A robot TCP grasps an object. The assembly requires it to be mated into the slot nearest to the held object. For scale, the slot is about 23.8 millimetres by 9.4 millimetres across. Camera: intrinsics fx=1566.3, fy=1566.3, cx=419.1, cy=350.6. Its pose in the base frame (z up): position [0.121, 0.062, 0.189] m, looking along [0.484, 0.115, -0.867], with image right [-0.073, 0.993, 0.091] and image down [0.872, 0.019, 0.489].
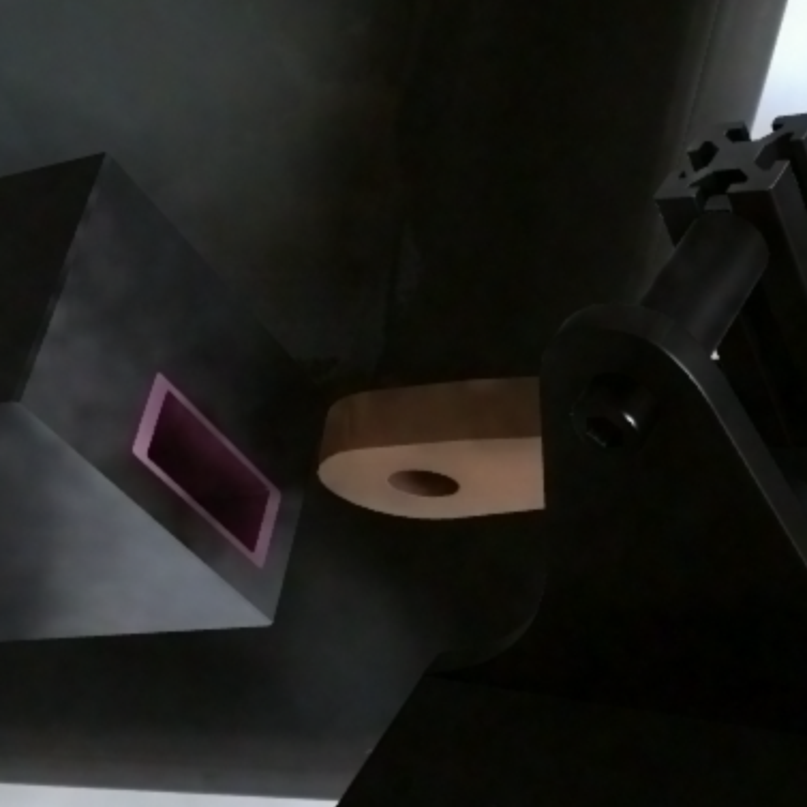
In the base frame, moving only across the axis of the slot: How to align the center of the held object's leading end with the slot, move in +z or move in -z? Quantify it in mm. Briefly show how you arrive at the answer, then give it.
Move down in the image ≈ -0.6 mm, along [0.83, 0.12, 0.55]
Move away from the camera ≈ -13.8 mm, along [0.40, 0.57, -0.72]
z: -0.6 × 0.55 + -13.8 × -0.72 = 9.6 mm
Final answer: +z, 9.6 mm
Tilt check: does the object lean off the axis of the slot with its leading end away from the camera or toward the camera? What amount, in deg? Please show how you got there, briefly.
Leading end at (337, 464)
20 mm back along its center line: (473, 449)
If it were straight, that would be at (478, 449)
The difference has a component of 4.8 px toward the camera
At about 3.64 px/mm, that's 4.8 / 3.64 = 1.3 mm
Its back end leans asin(1.3 / 20) = 4° that way, so its leading end points away from the camera
Final answer: away, 4°
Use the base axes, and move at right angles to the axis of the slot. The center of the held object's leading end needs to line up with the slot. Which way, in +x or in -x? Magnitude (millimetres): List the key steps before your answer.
Move down in the image ≈ -0.6 mm, along [0.83, 0.12, 0.55]
Move away from the camera ≈ -13.8 mm, along [0.40, 0.57, -0.72]
x: -0.6 × 0.83 + -13.8 × 0.4 = -6.0 mm
Final answer: -x, 6.0 mm
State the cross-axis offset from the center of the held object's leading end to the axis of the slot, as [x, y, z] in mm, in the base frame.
[-6.0, -7.9, 9.6]
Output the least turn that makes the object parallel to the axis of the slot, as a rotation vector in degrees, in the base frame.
[-3, 0, -2]
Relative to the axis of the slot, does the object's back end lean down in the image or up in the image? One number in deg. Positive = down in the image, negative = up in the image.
0
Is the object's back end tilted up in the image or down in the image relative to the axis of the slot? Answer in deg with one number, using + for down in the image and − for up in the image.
0
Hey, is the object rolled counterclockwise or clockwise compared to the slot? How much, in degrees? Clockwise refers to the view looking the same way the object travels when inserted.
counterclockwise, 8°
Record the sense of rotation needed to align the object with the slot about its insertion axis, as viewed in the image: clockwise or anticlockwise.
clockwise
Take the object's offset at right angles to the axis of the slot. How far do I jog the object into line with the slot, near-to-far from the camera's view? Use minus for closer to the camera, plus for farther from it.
-13.8 mm
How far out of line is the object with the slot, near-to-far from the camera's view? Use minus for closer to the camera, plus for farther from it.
+13.8 mm
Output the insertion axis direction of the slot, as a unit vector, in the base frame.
[0.40, -0.81, -0.42]
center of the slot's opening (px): (211, 474)
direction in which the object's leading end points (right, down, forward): [-0.84, 0.13, 0.52]
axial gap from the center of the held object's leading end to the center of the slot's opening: 9.7 mm
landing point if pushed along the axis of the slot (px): (274, 472)
